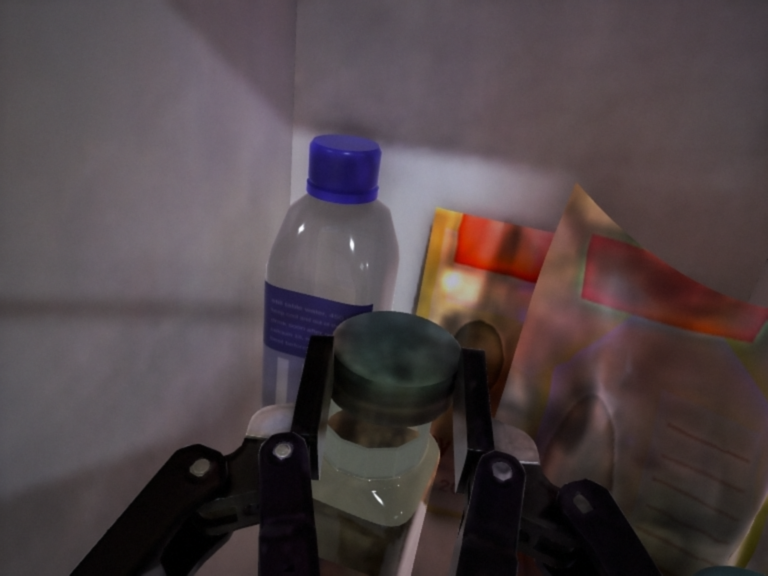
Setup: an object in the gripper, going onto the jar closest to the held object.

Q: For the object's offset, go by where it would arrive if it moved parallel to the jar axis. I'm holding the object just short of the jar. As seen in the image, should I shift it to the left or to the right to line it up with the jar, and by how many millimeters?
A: To the left, 4 mm
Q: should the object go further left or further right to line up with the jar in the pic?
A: further left
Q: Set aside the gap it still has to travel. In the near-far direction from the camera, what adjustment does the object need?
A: Move it nearer the camera.
